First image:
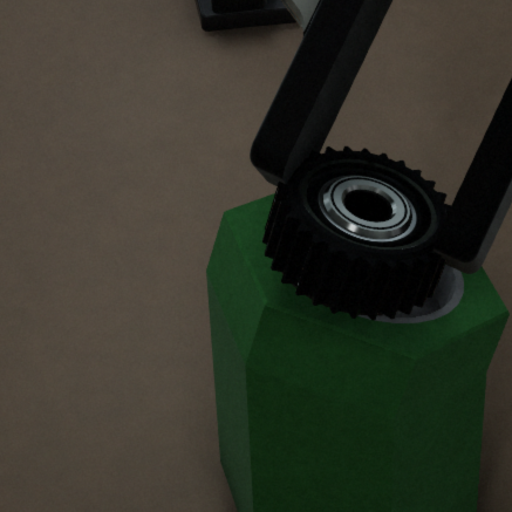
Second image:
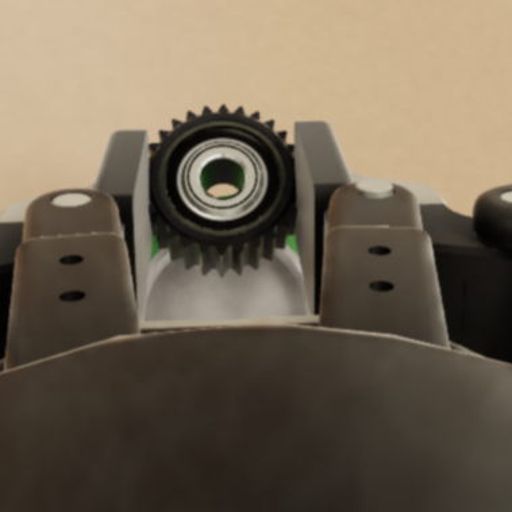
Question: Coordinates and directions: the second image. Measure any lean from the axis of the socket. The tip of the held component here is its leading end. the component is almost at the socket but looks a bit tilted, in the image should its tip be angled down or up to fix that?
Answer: its tip should be angled up.
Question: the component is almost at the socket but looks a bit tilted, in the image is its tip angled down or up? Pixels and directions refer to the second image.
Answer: its tip is angled down.
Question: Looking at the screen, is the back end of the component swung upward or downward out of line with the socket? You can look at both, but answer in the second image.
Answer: upward
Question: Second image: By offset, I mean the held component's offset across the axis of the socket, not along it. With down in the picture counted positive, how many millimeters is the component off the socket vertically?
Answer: -17.6 mm
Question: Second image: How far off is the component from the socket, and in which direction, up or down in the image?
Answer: 17.6 mm up
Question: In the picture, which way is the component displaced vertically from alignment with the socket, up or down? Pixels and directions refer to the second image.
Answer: Up
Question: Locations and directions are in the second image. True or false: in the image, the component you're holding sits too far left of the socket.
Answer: True
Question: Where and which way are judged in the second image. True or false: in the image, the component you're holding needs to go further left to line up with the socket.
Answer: False
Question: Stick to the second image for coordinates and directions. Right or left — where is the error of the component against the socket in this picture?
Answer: Left
